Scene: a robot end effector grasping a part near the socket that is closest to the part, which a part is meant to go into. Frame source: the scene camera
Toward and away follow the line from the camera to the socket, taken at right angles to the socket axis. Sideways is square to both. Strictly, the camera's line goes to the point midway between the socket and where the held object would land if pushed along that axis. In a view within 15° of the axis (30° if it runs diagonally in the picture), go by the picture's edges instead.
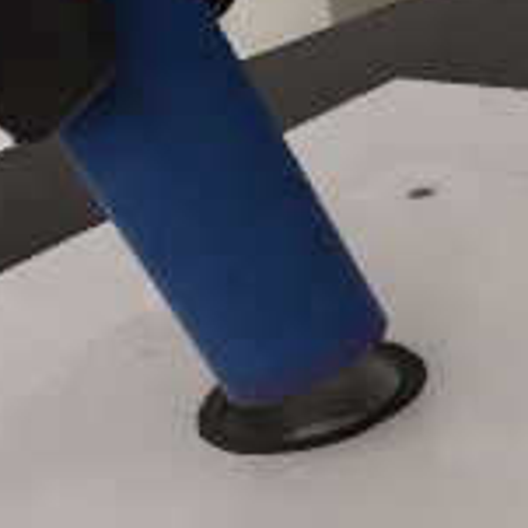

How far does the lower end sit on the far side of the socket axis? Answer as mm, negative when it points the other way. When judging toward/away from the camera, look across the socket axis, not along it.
-3.8
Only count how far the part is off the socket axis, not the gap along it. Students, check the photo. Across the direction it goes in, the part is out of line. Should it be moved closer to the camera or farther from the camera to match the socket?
Farther
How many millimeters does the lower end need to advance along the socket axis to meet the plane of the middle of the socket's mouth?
5.2 mm
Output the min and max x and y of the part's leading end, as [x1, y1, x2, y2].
[231, 316, 391, 409]
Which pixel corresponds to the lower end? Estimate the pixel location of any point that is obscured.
(312, 361)
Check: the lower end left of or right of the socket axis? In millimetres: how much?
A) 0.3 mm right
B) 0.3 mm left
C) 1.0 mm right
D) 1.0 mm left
C
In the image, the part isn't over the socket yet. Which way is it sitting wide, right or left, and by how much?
Right, 1.0 mm
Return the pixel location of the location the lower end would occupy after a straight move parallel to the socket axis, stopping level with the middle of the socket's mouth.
(327, 407)
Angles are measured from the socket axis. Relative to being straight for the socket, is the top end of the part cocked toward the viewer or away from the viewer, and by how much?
Away from the viewer, 9°
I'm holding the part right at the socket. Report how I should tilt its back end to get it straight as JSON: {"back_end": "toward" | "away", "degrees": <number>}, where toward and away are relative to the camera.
{"back_end": "toward", "degrees": 9}
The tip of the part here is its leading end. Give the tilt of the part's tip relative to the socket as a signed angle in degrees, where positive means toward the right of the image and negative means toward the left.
+12°
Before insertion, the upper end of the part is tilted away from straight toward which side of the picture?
Left
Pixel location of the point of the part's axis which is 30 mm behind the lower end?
(128, 62)
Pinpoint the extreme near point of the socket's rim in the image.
(324, 433)
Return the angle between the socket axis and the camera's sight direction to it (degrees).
63°
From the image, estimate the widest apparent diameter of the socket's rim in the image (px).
185 px
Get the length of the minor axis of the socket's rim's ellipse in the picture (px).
80 px
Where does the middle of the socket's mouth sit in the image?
(311, 393)
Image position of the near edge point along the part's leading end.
(318, 388)
